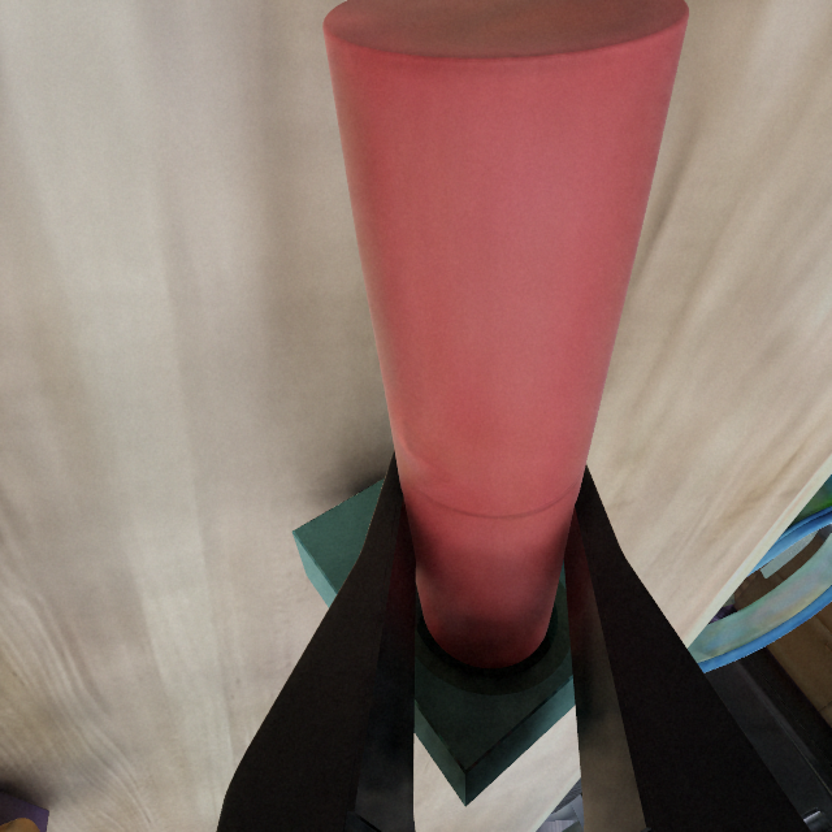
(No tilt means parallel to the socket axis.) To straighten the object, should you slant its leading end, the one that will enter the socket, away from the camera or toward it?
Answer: toward
